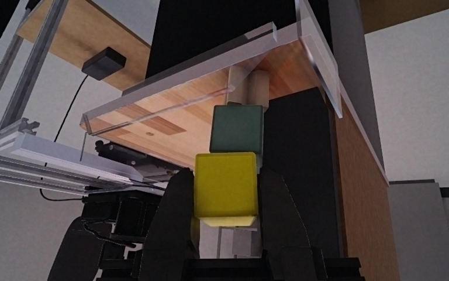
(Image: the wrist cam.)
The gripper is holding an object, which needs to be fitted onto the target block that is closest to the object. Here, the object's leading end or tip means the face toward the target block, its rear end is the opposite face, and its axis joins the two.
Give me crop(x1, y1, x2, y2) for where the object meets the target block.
crop(170, 120, 300, 250)
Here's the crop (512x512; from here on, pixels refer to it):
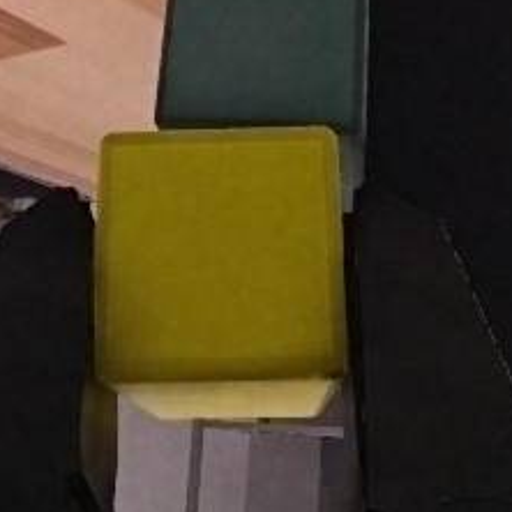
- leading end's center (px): [227, 194]
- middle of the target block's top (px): [265, 160]
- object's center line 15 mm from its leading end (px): [228, 297]
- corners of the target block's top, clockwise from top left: [149, 126], [363, 132], [364, 190], [186, 183]
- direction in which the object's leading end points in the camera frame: [-0.01, -0.92, 0.38]
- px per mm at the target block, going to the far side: 1.9
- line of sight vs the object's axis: 74.1°
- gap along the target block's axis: 6.1 mm
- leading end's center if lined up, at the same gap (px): [262, 200]
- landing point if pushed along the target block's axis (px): [230, 154]
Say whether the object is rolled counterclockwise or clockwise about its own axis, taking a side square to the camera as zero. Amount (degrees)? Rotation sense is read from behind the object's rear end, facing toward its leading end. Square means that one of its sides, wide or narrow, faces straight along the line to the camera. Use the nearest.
counterclockwise, 2.1°
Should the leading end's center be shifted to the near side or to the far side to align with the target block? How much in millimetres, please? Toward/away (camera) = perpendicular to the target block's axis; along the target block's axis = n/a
far side, 2.1 mm
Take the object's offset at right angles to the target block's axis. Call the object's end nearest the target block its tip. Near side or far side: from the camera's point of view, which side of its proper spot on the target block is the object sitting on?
Near side
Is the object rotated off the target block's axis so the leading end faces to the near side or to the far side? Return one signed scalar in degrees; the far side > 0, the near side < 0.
+1.4
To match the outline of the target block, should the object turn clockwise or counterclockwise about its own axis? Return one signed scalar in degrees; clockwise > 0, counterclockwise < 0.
-5.2
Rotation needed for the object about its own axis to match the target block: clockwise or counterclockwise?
counterclockwise
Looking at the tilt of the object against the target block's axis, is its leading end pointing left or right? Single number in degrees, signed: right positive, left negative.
-5.2
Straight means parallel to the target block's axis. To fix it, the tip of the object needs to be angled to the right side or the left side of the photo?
It needs to be angled to the right side.
